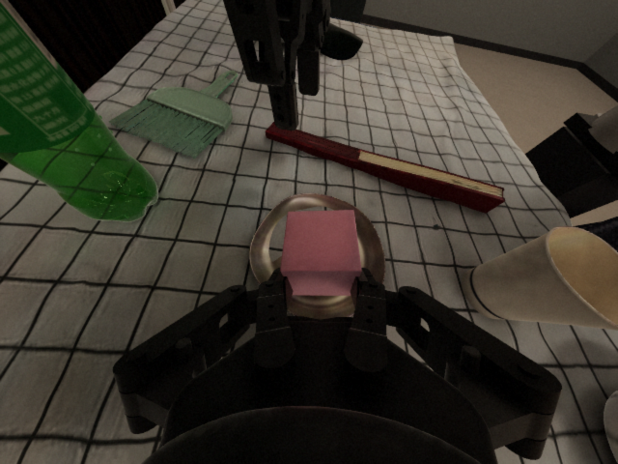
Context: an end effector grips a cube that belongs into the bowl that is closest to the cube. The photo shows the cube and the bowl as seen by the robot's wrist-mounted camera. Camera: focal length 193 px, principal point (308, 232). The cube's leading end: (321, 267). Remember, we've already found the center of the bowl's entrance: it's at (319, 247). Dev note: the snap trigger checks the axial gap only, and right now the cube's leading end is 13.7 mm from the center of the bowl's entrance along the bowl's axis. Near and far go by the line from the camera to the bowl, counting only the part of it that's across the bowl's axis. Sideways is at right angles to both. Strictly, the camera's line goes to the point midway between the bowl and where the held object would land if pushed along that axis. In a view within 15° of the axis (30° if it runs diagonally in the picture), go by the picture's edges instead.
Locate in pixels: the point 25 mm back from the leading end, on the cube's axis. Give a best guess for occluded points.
(320, 254)
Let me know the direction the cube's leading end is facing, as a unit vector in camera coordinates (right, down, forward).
[0.06, 0.58, 0.81]
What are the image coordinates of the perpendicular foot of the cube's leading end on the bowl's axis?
(321, 241)
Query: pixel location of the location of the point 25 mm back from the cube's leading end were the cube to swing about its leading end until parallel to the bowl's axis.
(327, 258)
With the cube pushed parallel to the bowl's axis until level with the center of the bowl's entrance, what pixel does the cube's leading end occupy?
(318, 271)
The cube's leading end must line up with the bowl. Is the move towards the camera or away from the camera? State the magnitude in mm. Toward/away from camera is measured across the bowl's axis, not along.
23 mm away
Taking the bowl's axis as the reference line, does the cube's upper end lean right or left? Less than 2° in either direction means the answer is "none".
left
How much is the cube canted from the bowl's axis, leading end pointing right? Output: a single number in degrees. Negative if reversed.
14
